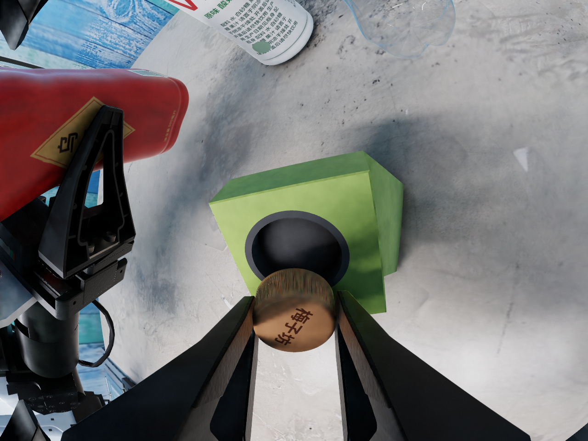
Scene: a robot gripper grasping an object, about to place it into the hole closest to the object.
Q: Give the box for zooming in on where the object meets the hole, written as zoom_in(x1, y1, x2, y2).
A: zoom_in(180, 180, 400, 400)
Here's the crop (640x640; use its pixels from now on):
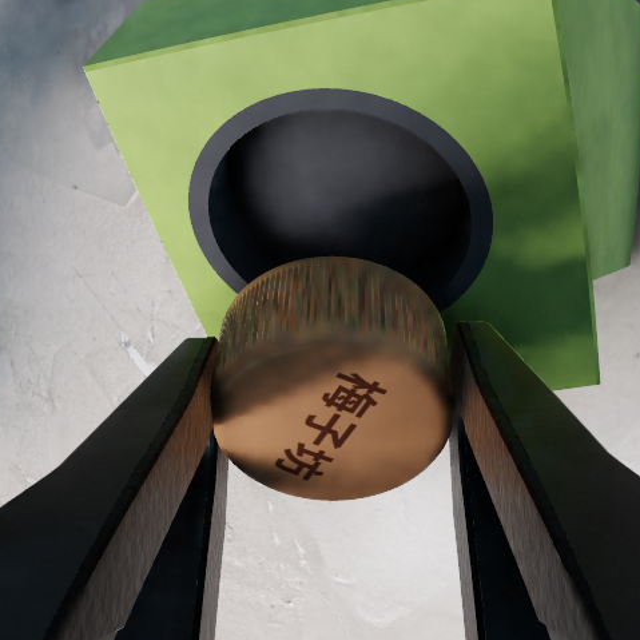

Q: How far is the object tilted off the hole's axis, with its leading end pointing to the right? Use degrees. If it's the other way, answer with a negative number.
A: -6

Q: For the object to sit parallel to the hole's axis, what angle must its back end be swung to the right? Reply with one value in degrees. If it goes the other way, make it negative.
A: -6

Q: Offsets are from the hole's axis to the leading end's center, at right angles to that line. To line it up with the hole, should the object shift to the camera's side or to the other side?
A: the camera's side

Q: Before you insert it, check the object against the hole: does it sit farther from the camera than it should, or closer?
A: Farther

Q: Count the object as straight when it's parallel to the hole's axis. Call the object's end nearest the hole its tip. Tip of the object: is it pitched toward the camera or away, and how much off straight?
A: Away, 8°

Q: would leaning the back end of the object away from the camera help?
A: yes
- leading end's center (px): (332, 348)
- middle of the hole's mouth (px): (337, 225)
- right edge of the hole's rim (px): (467, 251)
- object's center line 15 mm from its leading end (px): (330, 428)
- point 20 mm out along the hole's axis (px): (311, 341)
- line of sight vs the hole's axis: 38°
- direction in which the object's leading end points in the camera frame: [0.02, -0.39, 0.92]
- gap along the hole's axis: 4 mm
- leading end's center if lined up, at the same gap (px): (332, 247)
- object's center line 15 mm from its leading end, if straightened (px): (315, 437)
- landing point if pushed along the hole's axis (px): (337, 326)
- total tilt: 10°
